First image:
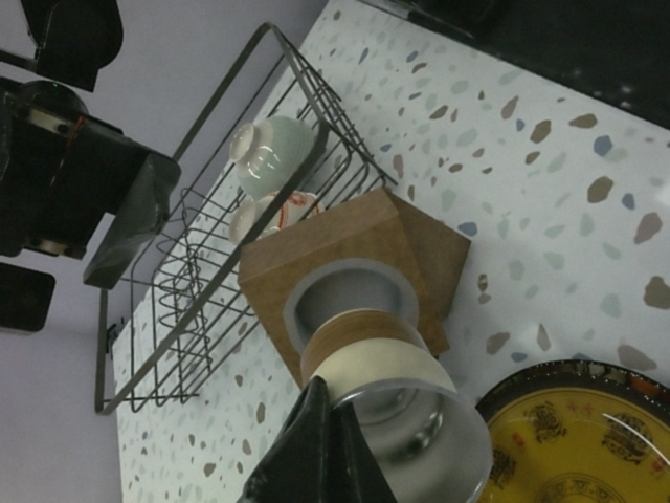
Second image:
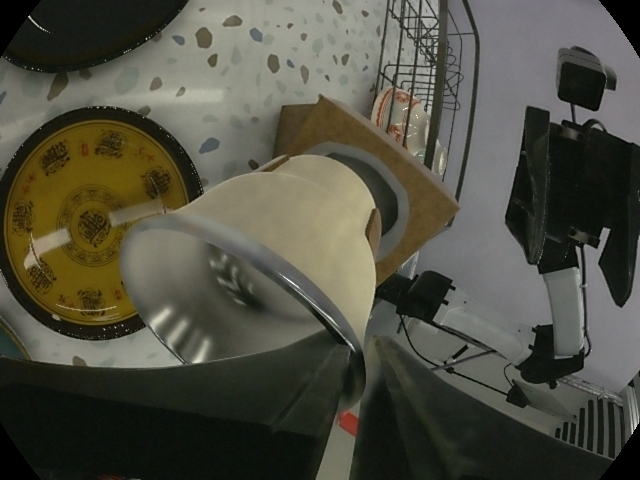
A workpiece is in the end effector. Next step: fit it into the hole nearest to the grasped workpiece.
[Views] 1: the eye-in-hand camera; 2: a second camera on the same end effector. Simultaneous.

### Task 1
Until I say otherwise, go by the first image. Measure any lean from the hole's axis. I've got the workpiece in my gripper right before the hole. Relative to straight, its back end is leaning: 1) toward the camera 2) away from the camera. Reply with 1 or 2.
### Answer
1
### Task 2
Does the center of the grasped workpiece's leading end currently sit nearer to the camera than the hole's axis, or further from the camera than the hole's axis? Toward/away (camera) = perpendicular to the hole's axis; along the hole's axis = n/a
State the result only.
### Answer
further
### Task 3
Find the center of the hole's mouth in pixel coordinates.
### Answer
[351, 320]
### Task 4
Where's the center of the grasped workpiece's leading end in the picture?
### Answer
[362, 360]
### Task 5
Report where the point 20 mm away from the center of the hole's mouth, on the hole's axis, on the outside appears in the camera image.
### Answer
[356, 339]
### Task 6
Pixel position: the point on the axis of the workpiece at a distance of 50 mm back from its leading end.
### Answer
[379, 416]
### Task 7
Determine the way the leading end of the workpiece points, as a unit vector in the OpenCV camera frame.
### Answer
[-0.10, -0.29, 0.95]
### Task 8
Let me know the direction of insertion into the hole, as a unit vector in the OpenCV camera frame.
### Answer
[-0.12, -0.42, 0.90]
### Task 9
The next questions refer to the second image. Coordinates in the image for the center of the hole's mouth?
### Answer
[340, 208]
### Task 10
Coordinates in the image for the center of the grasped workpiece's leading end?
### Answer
[314, 216]
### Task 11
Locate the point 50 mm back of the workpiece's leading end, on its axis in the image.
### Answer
[270, 276]
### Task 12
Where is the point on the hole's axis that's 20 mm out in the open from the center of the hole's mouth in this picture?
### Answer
[329, 219]
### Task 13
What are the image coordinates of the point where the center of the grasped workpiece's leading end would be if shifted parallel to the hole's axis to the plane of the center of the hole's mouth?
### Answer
[333, 200]
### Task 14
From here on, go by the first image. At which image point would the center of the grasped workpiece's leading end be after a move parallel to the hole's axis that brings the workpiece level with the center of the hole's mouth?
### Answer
[353, 329]
